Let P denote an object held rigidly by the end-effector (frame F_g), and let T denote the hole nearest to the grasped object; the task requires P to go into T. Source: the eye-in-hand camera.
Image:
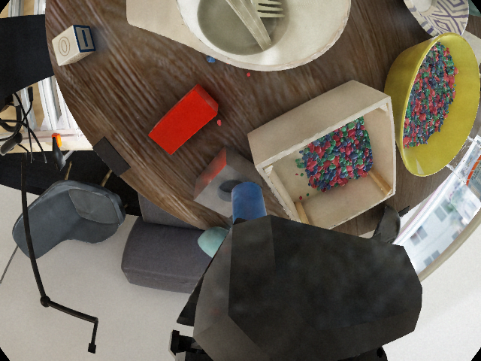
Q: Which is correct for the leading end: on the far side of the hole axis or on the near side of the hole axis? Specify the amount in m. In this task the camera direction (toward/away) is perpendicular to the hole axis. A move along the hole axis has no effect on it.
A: near side, 0.0045 m
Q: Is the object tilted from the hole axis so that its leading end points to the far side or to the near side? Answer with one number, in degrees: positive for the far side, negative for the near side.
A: -3
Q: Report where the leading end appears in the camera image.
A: (246, 192)
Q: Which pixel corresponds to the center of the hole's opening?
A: (231, 191)
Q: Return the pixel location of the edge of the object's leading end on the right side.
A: (261, 191)
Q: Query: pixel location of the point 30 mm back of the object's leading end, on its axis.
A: (249, 217)
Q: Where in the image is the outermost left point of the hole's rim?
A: (216, 192)
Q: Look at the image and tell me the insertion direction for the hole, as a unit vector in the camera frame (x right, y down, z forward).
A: [-0.08, -0.62, 0.78]
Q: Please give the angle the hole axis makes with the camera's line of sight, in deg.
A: 41°
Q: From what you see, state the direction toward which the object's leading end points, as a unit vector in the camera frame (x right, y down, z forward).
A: [-0.07, -0.66, 0.75]
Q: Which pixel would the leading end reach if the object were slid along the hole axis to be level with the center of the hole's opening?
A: (245, 186)
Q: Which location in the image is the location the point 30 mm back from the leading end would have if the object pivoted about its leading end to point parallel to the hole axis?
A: (250, 215)
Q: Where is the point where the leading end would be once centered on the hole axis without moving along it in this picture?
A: (232, 197)
